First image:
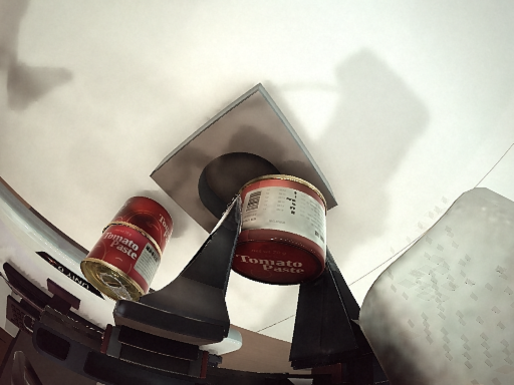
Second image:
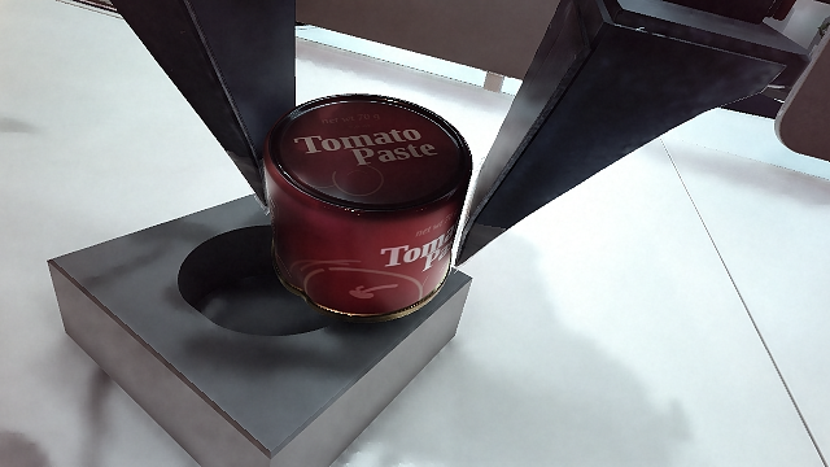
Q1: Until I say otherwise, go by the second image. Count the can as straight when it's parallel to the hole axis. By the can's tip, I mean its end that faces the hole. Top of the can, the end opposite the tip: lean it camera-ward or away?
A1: Away
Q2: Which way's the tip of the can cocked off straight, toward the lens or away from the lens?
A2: Away
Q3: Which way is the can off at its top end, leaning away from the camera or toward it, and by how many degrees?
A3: Toward the camera, 14°
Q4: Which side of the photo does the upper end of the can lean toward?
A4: The left.
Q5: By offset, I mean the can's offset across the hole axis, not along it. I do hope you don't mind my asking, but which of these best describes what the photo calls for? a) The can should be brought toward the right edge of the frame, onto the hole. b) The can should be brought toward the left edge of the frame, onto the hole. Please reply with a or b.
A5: b
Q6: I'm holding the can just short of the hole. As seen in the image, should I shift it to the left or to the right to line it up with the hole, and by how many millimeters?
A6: To the left, 24.7 mm
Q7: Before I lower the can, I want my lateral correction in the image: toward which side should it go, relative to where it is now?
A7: The left.
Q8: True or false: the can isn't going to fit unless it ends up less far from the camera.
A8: True
